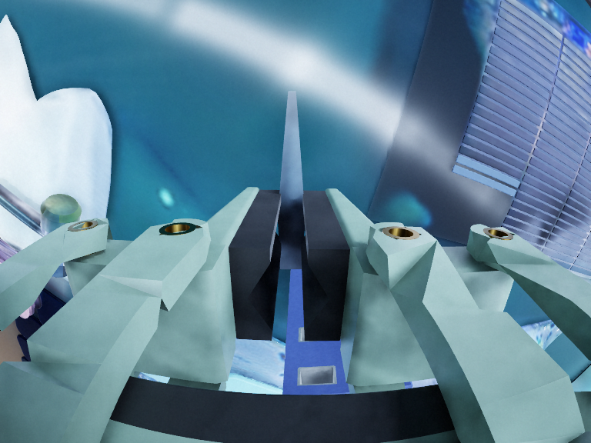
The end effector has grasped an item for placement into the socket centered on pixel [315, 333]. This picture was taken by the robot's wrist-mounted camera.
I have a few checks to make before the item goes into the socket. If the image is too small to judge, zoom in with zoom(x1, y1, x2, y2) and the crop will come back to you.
zoom(170, 170, 410, 410)
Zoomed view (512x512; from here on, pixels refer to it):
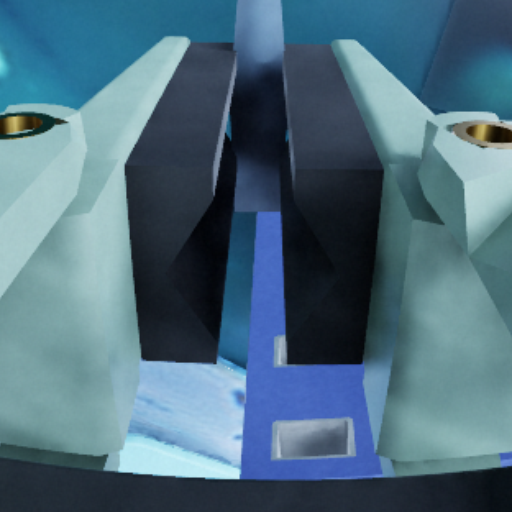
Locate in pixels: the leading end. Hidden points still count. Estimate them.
(258, 205)
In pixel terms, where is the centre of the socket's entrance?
(310, 349)
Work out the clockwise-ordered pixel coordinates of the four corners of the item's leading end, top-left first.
(235, 199), (281, 199), (282, 212), (234, 212)
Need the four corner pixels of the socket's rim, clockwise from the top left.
(278, 337), (340, 334), (342, 361), (278, 364)
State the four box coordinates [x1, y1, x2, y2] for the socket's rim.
[278, 334, 342, 364]
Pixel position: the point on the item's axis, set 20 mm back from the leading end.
(258, 103)
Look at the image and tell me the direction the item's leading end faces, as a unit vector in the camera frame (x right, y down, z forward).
[-0.01, 0.88, 0.47]
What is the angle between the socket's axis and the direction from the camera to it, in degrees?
43
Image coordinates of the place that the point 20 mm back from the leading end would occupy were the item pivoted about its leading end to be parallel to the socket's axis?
(247, 101)
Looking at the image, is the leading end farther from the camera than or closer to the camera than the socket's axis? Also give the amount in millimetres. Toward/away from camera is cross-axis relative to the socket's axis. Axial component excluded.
7 mm farther
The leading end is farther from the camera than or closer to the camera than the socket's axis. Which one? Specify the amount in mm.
7 mm farther
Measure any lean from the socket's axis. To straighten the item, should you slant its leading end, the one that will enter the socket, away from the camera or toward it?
toward
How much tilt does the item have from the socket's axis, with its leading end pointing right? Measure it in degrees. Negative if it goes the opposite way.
-5
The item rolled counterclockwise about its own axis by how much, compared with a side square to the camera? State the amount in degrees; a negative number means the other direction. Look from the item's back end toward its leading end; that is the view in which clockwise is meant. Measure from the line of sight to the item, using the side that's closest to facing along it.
0
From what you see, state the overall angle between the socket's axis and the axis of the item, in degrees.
6
